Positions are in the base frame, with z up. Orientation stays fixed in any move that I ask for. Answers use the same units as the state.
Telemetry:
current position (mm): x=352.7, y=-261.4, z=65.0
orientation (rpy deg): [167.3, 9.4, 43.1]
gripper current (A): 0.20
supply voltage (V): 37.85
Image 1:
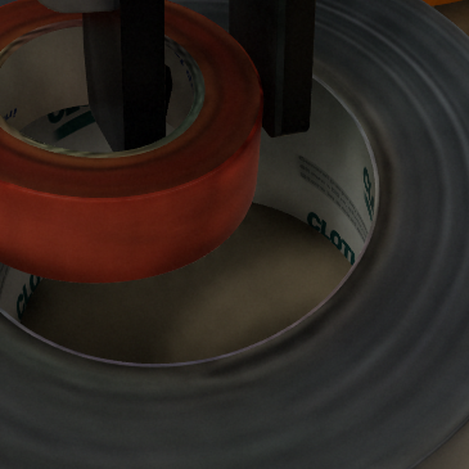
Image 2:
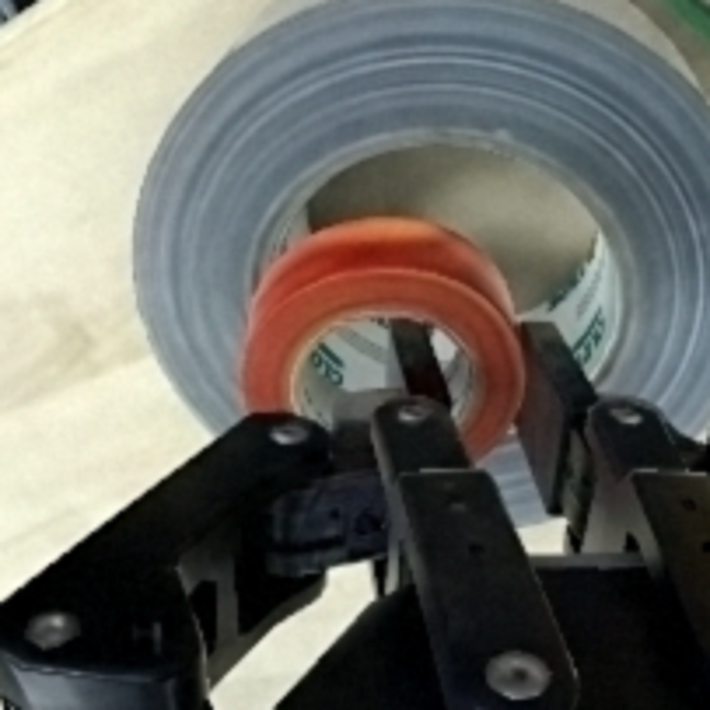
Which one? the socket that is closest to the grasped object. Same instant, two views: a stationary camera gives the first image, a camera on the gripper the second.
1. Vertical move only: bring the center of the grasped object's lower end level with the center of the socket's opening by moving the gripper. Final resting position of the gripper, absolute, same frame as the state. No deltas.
x=352.7, y=-261.4, z=54.4
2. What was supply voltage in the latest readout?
37.85 V
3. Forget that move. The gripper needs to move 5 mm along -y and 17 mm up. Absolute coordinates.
x=352.7, y=-266.4, z=82.0
